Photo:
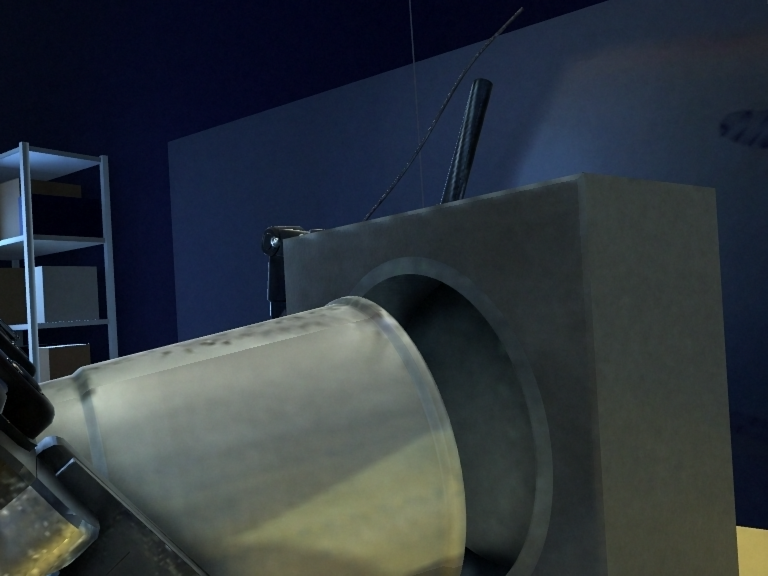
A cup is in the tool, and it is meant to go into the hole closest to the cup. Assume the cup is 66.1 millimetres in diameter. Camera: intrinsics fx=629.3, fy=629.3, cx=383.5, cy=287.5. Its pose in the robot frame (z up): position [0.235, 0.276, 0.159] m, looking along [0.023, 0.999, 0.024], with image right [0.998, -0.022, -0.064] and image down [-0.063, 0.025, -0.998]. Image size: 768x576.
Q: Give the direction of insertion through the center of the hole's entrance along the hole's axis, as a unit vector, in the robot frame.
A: [0.81, 0.58, 0.00]
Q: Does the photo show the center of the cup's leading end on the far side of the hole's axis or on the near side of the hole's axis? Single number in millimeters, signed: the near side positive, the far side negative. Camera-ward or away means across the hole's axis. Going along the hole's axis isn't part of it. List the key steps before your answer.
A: Leading end at (372, 451), hole at (413, 431)
Gap along the axis ≈ 8.6 mm
Pushed straight in, it lands at (404, 443)
Its miss has a component of 11.1 px to the far side
Scale that way ≈ 2.8 px/mm
Offset = 11.1 / 2.8 = 4.0 mm
Answer: -4.0
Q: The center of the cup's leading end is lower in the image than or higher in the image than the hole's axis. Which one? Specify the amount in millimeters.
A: 2.1 mm lower
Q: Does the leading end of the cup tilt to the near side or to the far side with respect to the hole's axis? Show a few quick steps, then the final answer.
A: Leading end at (372, 451)
30 mm back along its center line: (233, 490)
If it were straight, that would be at (238, 483)
The difference has a component of 8.5 px to the far side
At about 2.1 px/mm, that's 8.5 / 2.1 = 4.0 mm
Its back end leans asin(4.0 / 30) = 8° that way, so its leading end points to the near side
Answer: near side
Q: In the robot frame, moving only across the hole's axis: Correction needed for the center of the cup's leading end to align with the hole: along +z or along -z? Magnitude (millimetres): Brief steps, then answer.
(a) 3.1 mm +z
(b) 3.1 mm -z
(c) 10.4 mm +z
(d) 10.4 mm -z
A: Move toward the bottom of the picture ≈ -2.1 mm, along [0.15, -0.21, -0.96]
Move to the far side ≈ -4.0 mm, along [-0.56, 0.78, -0.26]
z: -2.1 × -0.96 + -4.0 × -0.26 = 3.1 mm
Answer: a
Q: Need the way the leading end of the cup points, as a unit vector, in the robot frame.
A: [0.88, 0.48, 0.07]
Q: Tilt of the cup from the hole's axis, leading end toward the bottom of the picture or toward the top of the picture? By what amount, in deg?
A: 2 degrees up
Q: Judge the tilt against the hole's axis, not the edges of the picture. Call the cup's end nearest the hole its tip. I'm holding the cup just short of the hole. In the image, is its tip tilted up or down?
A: Up
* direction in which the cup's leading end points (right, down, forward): [0.86, -0.12, 0.50]
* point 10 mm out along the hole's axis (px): (375, 440)
